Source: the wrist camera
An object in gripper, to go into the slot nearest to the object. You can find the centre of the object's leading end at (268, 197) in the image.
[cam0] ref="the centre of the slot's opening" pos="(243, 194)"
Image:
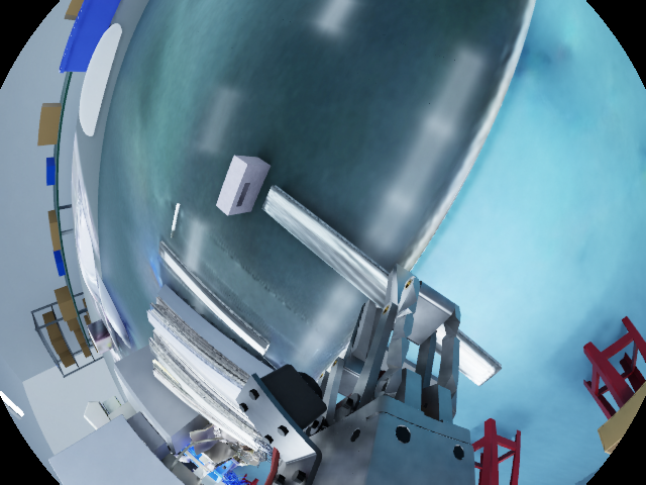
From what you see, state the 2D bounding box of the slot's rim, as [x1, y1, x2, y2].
[236, 182, 250, 206]

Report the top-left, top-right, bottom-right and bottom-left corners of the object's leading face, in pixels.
(271, 185), (276, 185), (266, 208), (261, 208)

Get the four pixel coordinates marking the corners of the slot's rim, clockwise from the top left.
(245, 182), (250, 182), (241, 206), (236, 206)

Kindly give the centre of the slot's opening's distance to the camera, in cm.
25.5 cm

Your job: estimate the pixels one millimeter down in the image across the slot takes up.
1.0

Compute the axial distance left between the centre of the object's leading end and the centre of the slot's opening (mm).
24.5 mm

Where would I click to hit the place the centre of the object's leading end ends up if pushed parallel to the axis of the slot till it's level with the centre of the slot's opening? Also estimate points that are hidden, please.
(252, 184)

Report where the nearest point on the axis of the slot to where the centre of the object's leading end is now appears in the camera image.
(259, 207)

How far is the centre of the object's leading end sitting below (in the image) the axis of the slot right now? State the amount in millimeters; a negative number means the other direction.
-13.8

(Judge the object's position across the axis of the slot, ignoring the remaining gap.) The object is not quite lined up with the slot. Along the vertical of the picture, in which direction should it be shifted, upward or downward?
Downward

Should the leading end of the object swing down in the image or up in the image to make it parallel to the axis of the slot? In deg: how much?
down, 2°

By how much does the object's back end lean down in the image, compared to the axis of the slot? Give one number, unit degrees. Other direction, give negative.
+2

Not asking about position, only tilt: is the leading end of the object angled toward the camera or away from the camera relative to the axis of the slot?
away
